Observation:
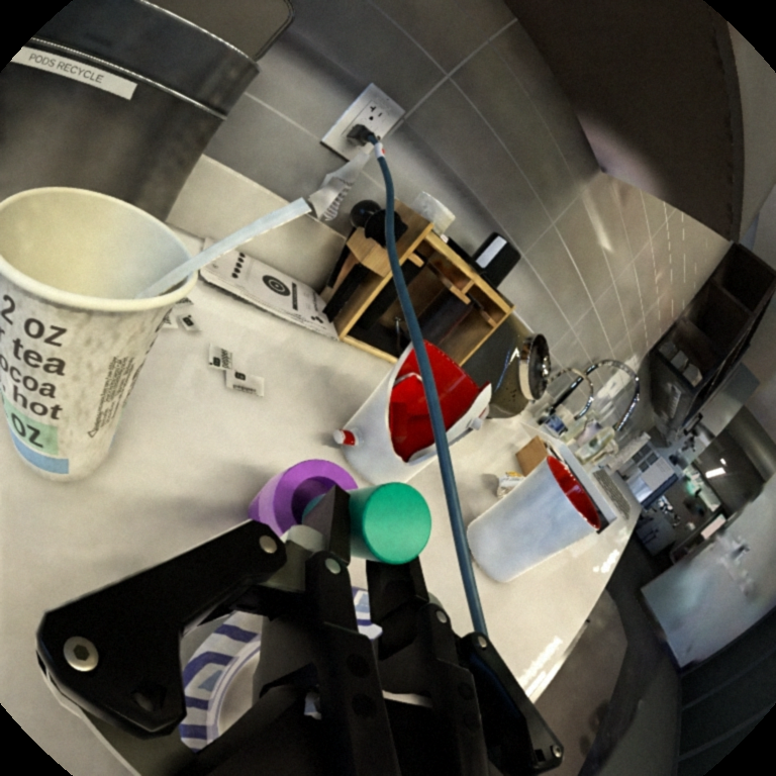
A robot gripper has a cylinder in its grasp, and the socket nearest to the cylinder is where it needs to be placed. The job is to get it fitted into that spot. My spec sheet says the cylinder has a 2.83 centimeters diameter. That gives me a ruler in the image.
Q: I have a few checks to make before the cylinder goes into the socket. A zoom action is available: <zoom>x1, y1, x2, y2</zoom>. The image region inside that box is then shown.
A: <zoom>240, 420, 420, 600</zoom>
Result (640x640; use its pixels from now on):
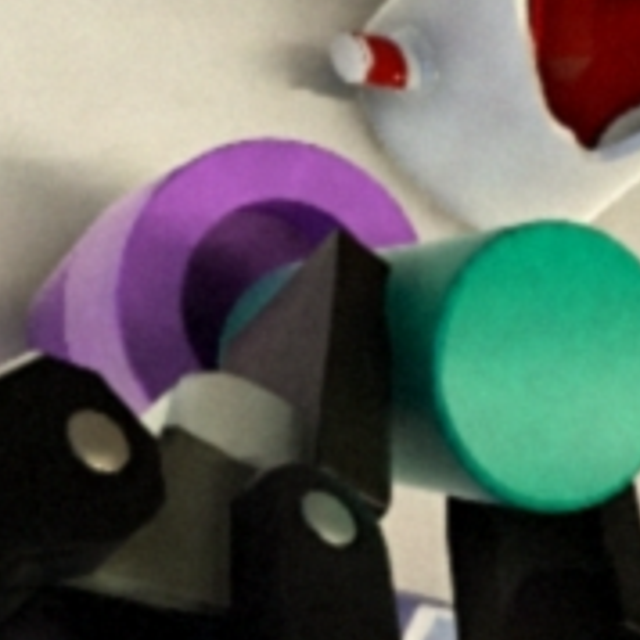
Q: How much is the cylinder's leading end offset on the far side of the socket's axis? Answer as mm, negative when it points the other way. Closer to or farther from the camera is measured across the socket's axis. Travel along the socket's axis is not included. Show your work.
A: Leading end at (315, 363), socket at (285, 305)
Gap along the axis ≈ 0.6 mm
Pushed straight in, it lands at (313, 363)
Its miss has a component of 22.2 px away from the camera
Scale that way ≈ 6.8 px/mm
Offset = 22.2 / 6.8 = 3.3 mm
Answer: +3.3
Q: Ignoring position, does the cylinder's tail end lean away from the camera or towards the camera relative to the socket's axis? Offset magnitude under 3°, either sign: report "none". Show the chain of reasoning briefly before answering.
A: If it were straight, the cylinder would be seen about 22° from end-on
It's seen about 23° from end-on
Its tail end leans 23 - 22 = 1° away from the camera, so its leading end points towards the camera
Answer: none
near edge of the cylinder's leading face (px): (216, 371)
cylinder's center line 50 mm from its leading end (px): (507, 366)
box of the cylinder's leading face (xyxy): [216, 261, 408, 464]
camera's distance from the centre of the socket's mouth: 17.1 cm
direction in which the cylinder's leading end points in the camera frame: [-0.53, 0.33, 0.78]
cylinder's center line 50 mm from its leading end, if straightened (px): (504, 354)
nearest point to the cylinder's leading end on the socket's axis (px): (286, 305)
